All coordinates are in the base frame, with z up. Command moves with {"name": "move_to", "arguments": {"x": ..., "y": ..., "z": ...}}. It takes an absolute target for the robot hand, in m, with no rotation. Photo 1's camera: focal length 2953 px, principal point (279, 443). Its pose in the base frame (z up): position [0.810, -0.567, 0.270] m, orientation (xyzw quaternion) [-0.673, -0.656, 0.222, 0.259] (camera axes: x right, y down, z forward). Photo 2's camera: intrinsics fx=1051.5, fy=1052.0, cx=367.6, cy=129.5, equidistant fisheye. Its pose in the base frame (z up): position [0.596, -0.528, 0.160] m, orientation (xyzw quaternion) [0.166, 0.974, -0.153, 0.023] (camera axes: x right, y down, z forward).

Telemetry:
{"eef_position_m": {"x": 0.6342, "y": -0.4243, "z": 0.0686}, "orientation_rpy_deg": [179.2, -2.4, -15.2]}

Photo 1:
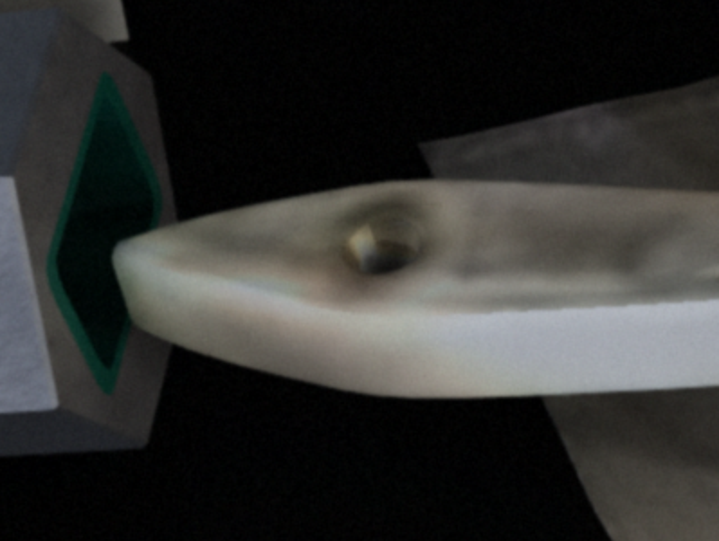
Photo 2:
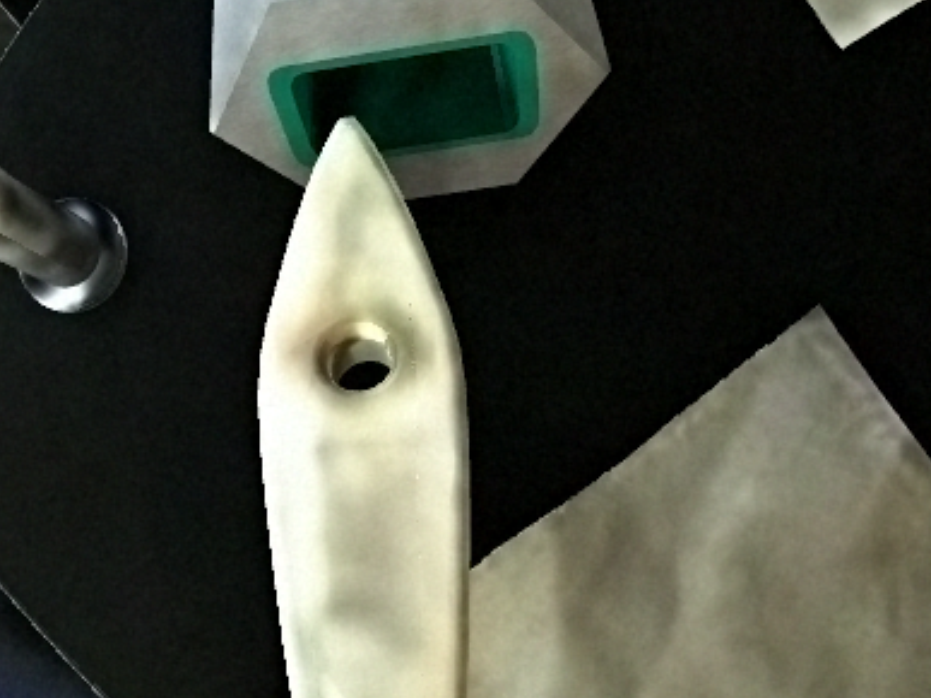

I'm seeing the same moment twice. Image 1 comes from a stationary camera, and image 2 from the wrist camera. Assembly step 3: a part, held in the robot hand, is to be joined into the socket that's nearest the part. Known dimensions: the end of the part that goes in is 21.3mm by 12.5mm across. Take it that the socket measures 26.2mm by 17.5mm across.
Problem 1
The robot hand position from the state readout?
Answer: {"x": 0.6342, "y": -0.4243, "z": 0.0686}
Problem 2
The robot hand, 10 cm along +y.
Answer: {"name": "move_to", "arguments": {"x": 0.6342, "y": -0.3243, "z": 0.0686}}
